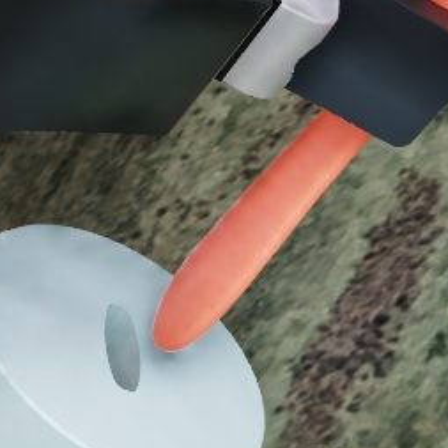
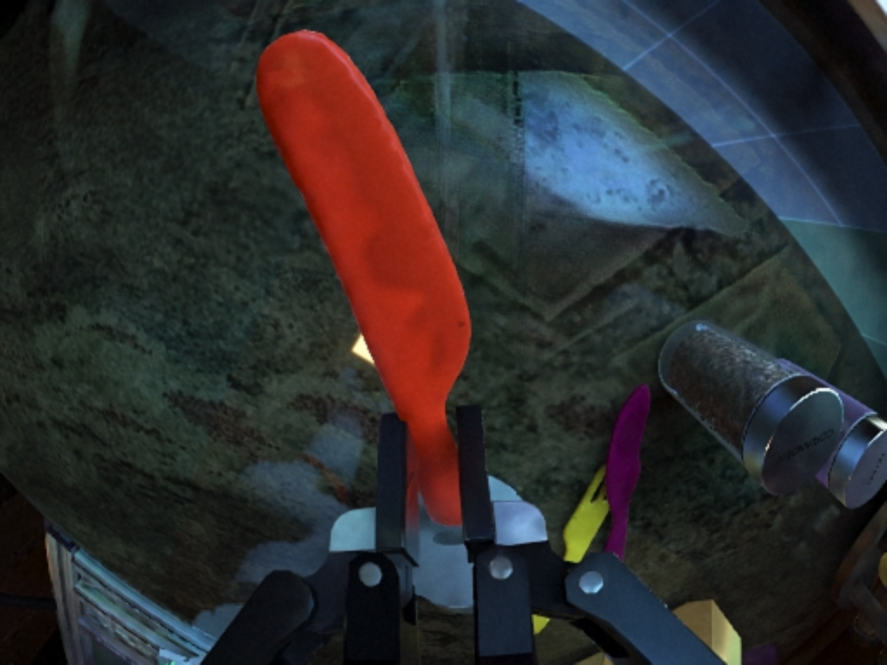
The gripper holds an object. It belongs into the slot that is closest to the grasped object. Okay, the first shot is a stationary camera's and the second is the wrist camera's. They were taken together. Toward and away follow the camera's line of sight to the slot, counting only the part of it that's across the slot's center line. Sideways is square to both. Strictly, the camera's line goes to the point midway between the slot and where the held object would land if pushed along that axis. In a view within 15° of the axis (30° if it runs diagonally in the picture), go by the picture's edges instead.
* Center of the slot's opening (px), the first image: (122, 347)
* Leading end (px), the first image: (155, 339)
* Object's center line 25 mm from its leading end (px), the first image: (235, 249)
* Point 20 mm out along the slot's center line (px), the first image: (180, 273)
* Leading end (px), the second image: (457, 524)
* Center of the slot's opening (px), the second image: (460, 536)
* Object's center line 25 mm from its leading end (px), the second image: (450, 503)
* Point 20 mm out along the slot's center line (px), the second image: (455, 523)
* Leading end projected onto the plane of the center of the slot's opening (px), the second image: (458, 526)
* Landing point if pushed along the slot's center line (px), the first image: (143, 354)
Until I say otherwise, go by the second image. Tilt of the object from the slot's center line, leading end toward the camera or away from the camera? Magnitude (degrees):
2° toward
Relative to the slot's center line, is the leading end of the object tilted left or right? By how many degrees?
1° left
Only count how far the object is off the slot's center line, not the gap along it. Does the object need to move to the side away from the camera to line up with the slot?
No
